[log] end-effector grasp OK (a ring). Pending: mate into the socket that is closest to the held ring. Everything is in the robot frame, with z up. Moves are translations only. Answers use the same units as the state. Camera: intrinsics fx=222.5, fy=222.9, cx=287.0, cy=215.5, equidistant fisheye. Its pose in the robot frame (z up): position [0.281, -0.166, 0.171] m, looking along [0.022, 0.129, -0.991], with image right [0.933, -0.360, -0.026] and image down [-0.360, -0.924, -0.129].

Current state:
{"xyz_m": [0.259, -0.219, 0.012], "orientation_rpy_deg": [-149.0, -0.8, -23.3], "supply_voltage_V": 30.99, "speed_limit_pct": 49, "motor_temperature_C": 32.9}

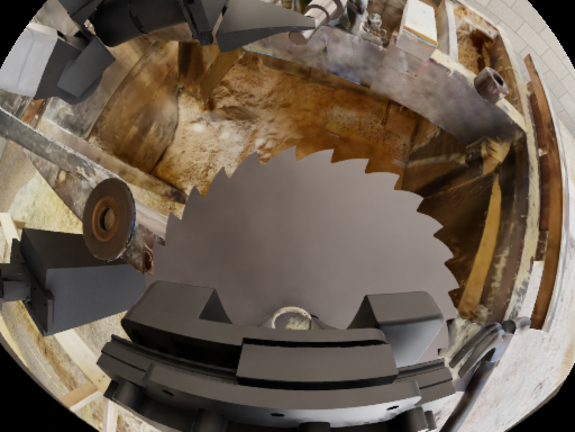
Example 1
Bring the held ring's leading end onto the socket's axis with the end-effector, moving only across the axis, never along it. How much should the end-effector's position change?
[0.005, -0.015, 0.000]
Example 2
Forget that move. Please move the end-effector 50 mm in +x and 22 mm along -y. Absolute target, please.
[0.309, -0.241, 0.012]
